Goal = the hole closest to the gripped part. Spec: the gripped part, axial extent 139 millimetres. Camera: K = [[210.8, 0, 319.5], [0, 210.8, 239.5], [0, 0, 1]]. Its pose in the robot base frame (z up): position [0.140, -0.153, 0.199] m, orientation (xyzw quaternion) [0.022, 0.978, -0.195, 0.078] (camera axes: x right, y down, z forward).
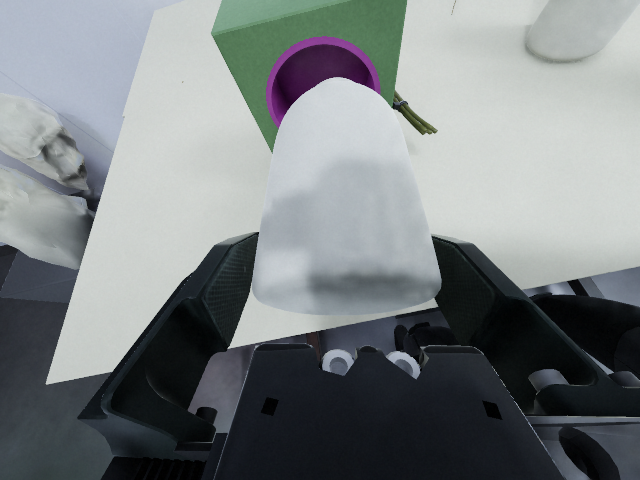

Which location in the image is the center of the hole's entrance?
(323, 106)
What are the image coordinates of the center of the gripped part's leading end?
(335, 112)
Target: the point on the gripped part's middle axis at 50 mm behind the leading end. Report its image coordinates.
(337, 159)
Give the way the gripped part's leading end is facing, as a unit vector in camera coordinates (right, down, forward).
[0.01, -0.88, 0.47]
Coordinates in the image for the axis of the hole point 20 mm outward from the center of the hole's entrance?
(323, 124)
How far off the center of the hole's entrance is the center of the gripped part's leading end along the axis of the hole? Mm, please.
9.2 mm
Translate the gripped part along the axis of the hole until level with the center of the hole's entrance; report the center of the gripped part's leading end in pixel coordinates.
(335, 104)
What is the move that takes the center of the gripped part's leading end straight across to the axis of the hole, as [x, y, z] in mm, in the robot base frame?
[9.1, 0.0, 0.0]
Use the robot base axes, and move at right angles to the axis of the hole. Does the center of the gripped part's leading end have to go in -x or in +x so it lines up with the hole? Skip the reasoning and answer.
+x
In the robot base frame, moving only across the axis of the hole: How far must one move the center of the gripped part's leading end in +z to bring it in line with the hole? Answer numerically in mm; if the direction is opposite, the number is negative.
0.0
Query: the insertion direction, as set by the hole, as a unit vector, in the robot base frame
[0.00, -1.00, 0.00]
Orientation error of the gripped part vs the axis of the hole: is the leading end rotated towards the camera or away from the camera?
Away
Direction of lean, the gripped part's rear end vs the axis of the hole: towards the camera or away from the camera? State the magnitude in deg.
Towards, 6°
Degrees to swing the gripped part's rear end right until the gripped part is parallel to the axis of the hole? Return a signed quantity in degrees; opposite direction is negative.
1
